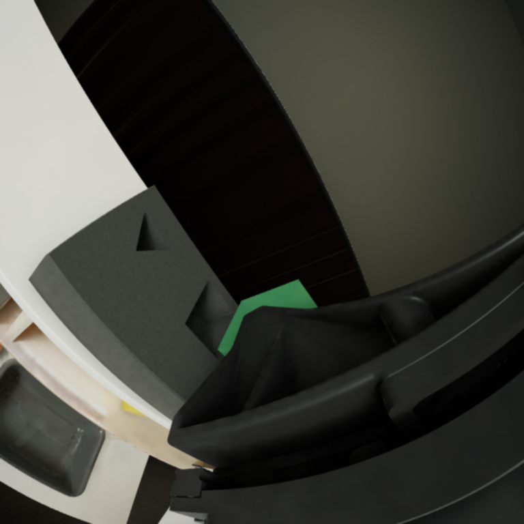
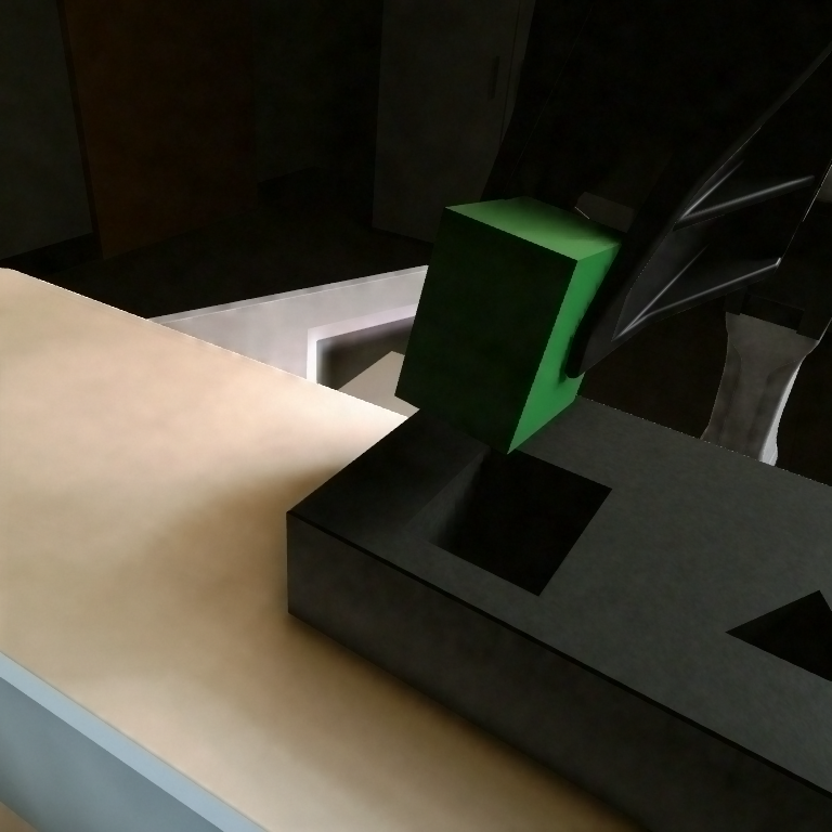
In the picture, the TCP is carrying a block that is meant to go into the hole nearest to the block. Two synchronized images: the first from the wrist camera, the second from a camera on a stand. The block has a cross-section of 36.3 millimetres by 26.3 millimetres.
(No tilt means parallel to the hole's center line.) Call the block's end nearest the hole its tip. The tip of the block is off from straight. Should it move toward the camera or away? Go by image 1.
toward
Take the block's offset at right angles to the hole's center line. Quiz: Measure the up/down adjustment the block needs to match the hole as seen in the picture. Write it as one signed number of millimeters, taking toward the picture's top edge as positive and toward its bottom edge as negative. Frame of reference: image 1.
+16.6 mm
